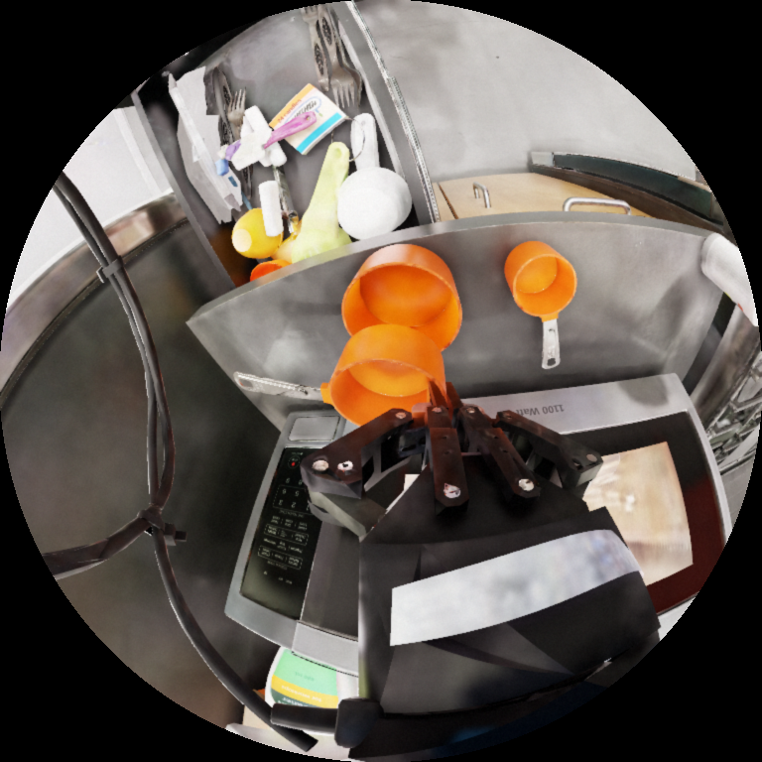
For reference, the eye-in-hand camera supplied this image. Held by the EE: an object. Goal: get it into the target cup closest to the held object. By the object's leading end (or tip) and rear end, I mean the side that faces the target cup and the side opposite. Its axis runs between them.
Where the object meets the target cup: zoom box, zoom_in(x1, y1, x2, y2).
zoom_in(270, 200, 500, 430)
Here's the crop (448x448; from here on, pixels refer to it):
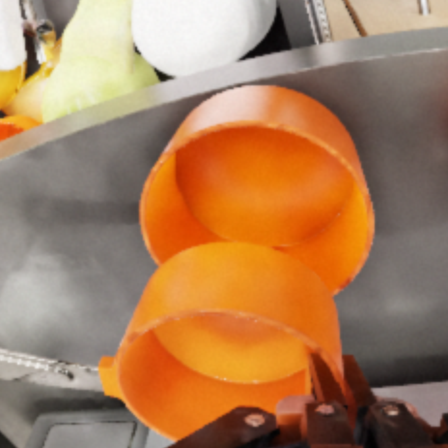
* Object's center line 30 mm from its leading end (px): [228, 385]
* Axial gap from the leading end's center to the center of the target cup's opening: 28.2 mm
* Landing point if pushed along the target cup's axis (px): [246, 270]
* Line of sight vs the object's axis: 45 deg
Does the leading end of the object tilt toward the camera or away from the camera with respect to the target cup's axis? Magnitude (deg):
0 deg
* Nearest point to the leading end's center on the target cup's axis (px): [247, 279]
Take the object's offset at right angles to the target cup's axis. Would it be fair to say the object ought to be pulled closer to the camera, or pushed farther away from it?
pulled
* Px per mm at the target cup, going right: 2.7
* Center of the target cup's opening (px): [255, 231]
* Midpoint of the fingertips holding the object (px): [328, 379]
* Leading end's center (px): [239, 319]
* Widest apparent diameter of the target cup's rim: 223 px
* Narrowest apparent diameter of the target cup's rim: 182 px
